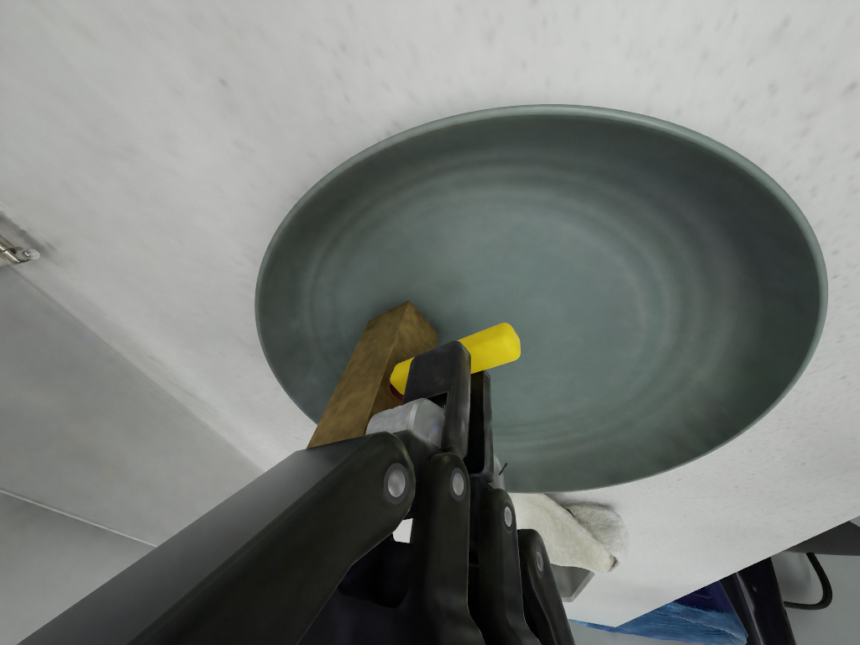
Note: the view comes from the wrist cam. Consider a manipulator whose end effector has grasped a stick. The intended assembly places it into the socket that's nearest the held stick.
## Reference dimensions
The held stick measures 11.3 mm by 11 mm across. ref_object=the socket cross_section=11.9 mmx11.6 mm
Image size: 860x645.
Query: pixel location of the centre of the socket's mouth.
(400, 386)

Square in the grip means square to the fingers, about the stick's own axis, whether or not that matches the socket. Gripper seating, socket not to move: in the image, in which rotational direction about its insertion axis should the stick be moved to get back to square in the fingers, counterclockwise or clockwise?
Counterclockwise

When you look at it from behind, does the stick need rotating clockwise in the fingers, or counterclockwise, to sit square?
counterclockwise

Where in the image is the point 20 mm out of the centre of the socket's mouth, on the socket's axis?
(437, 373)

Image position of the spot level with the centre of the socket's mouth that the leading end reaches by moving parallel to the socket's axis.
(392, 382)

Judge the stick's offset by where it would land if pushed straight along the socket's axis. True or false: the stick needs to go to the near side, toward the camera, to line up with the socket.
False

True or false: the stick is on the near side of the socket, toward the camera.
True

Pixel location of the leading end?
(397, 380)

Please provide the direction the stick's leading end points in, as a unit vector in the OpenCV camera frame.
[-0.80, 0.36, 0.48]

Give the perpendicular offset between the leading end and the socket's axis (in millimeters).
5
